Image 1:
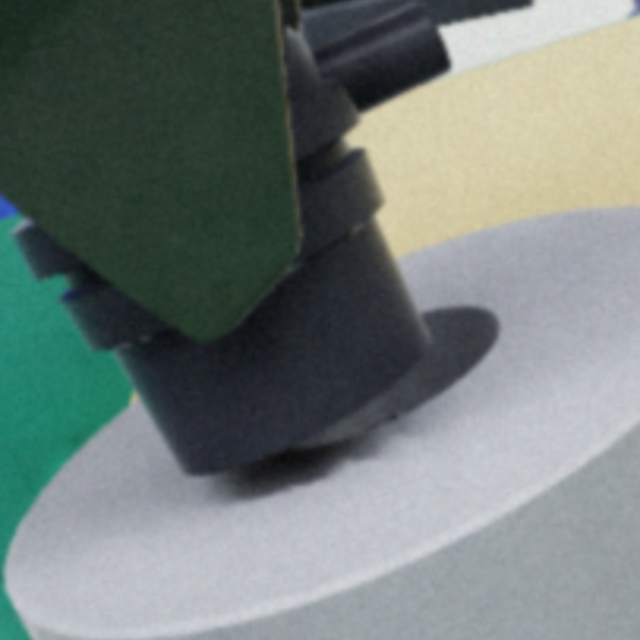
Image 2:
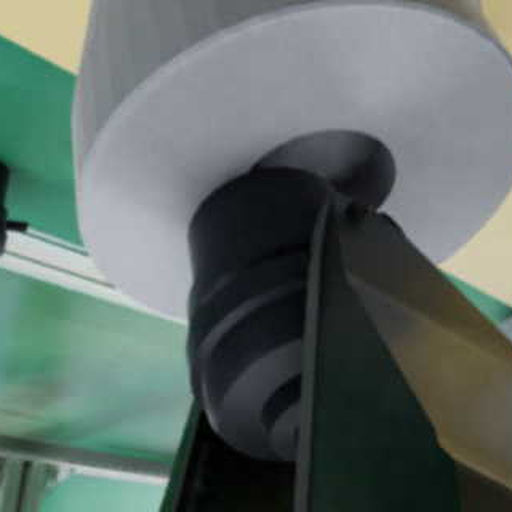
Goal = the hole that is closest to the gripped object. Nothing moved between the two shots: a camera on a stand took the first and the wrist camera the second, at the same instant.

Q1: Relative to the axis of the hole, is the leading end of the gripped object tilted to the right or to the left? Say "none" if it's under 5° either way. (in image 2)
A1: none
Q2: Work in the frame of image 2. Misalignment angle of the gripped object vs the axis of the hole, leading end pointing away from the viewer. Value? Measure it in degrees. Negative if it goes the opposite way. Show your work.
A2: Leading end at [266, 228]
20 mm back along its center line: [292, 314]
If it were straight, that would be at [291, 323]
The difference has a component of 7.1 px toward the viewer
At about 3.42 px/mm, that's 7.1 / 3.42 = 2.1 mm
Its back end leans asin(2.1 / 20) = 6° that way, so its leading end points away from the viewer
So: 6
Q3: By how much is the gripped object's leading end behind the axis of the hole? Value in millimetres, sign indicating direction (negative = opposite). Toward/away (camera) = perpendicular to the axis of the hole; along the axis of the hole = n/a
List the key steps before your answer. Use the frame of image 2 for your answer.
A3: Image 2: leading end at [266, 228], hole at [317, 189]
Image 1: leading end at [307, 398], hole at [374, 373]
Let g be the gap along the axis, d the offset away from image 2's camera, and s the offset to the right in image 2
s ≈ -11.0 mm
In image 2 it looks 3.5 mm out along the axis: 0.77 g + 0.63 d + 0.03 s = 3.5
In image 1 it looks 0.5 mm out along the axis: 0.94 g - 0.25 d + 0.21 s = 0.5
Solving: g = 3.5 mm, d = 1.8 mm
So: 1.8
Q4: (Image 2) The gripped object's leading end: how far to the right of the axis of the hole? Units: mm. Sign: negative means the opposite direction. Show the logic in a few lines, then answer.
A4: Leading end at [266, 228], hole at [317, 189]
Gap along the axis ≈ 3.5 mm
Pushed straight in, it lands at [262, 213]
Its miss has a component of 60.1 px to the left
Scale that way ≈ 5.48 px/mm
Offset = 60.1 / 5.48 = 11.0 mm
So: -11.0
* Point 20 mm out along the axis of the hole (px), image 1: [302, 212]
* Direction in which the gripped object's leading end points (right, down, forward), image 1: [0.42, 0.89, 0.14]
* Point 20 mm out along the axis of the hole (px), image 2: [347, 278]
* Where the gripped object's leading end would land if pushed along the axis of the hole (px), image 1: [320, 427]
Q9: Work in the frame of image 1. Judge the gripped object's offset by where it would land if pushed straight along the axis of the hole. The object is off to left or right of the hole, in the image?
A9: Left
